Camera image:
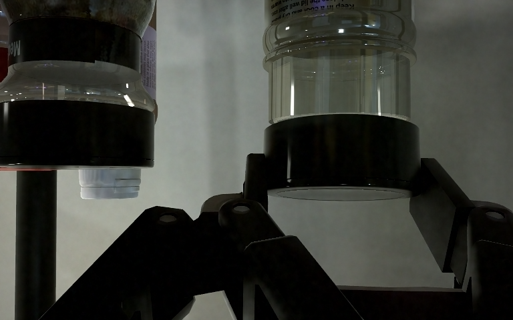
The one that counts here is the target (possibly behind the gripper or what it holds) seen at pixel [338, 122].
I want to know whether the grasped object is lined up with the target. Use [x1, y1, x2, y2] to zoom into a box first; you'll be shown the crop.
[223, 0, 513, 290]
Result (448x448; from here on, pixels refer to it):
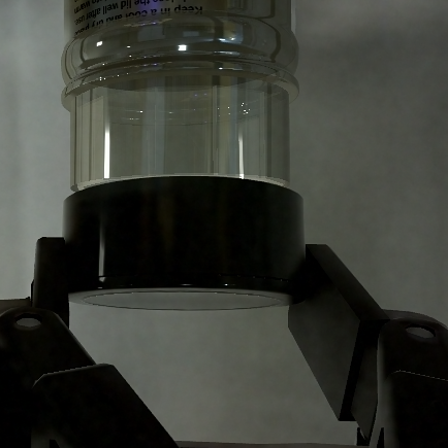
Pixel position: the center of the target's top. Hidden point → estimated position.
[177, 188]
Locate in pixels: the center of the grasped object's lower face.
[179, 206]
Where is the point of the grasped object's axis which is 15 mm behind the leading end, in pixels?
[180, 270]
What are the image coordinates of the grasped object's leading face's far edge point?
[179, 228]
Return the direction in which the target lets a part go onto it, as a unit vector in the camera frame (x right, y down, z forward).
[0.00, -1.00, 0.04]
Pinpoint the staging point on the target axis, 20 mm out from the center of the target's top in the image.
[178, 273]
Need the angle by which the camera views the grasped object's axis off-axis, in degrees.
77.2
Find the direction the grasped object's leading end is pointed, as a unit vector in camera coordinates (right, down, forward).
[0.03, -0.99, 0.17]
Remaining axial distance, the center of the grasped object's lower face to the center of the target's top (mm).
5 mm
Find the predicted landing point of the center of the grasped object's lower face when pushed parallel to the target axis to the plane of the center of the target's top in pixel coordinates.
[179, 186]
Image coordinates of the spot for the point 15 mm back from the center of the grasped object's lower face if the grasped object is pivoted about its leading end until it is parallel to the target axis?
[180, 270]
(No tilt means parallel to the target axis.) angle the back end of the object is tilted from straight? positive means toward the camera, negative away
+7.4°
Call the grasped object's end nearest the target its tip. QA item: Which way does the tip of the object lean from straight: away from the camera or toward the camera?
The tip leans 7.4° away from the camera.
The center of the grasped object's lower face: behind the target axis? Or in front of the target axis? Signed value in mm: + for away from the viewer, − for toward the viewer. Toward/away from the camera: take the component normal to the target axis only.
-4
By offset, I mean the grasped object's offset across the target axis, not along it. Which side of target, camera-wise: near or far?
Near.
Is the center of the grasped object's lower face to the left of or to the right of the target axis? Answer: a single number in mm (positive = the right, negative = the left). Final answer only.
0
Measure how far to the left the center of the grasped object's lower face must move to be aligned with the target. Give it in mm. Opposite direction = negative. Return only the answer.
0
